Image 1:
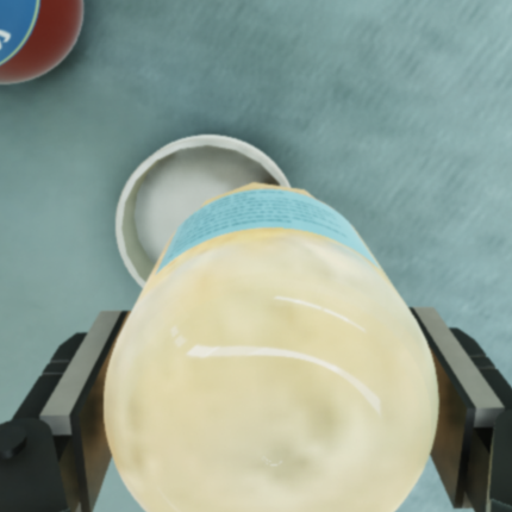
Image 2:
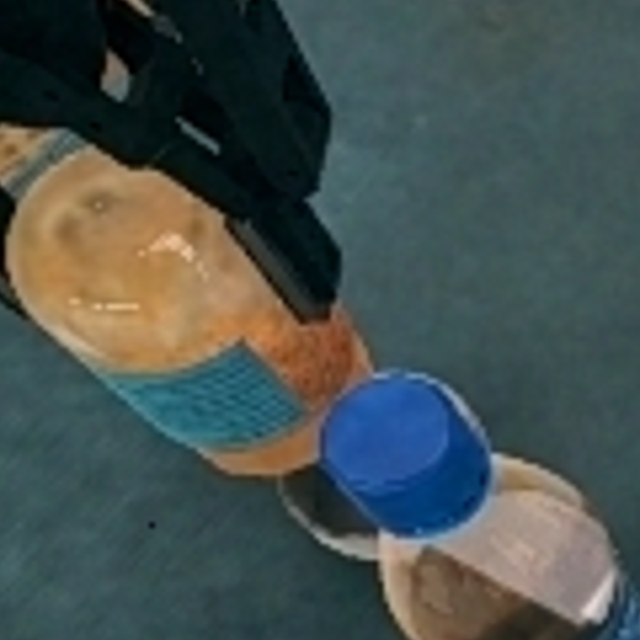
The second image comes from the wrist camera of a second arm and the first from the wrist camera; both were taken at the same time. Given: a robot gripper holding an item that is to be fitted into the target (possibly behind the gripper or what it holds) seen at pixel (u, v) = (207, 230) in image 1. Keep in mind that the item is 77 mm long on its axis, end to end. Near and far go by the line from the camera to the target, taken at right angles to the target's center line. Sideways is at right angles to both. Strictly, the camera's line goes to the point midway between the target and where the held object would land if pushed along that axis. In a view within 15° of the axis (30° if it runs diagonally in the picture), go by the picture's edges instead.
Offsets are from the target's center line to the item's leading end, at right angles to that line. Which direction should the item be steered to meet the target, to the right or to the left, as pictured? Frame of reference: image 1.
It should be steered to the left.

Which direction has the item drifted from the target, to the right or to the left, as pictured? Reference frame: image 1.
It has drifted to the right.

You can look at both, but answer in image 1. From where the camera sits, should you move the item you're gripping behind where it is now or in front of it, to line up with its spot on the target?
In front

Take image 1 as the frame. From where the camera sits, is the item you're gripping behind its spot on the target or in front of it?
Behind
